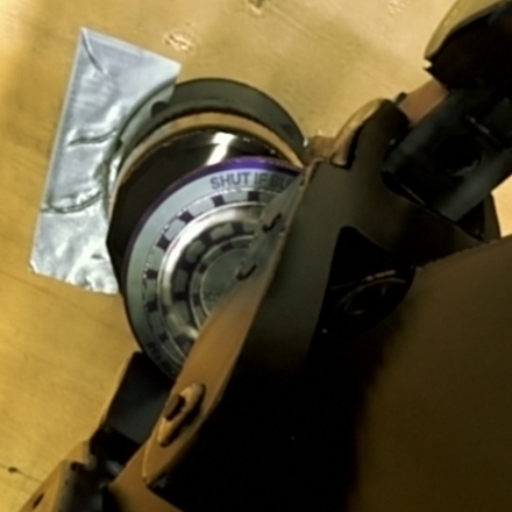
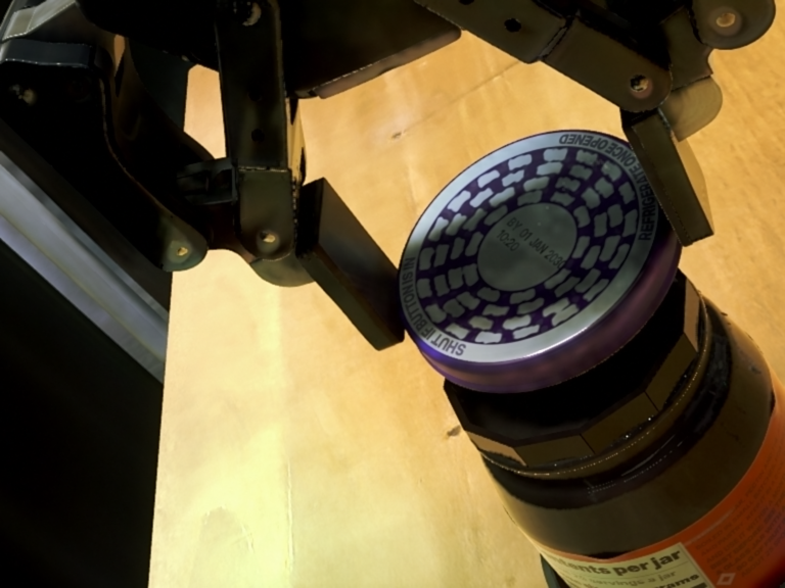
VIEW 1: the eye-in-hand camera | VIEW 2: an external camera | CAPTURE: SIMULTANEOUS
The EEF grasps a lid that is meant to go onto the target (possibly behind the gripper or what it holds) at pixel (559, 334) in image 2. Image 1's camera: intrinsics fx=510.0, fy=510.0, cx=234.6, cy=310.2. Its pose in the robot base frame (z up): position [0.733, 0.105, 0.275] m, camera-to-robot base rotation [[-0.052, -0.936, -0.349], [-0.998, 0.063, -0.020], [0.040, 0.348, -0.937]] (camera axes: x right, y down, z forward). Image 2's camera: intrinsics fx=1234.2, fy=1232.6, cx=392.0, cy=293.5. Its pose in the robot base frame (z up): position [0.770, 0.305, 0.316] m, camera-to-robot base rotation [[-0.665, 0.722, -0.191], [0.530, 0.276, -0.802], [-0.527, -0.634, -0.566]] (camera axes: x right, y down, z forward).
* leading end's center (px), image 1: [250, 287]
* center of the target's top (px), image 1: [214, 247]
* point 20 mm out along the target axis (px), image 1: [214, 266]
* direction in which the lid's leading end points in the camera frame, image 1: [0.09, -0.30, 0.95]
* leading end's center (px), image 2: [539, 265]
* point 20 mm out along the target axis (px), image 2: [517, 276]
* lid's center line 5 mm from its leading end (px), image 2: [530, 252]
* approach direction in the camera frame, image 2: [0.53, 0.63, 0.57]
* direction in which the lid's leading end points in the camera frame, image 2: [0.49, 0.55, 0.68]
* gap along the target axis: 10 mm
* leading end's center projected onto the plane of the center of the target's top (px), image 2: [560, 293]
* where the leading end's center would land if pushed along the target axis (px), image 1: [248, 277]
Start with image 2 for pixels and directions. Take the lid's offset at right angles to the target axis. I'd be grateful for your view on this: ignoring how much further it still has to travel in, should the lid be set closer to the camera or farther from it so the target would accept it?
closer
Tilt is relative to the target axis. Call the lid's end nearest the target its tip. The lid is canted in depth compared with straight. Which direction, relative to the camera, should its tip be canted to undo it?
Toward the camera
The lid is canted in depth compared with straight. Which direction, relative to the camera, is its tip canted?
Away from the camera
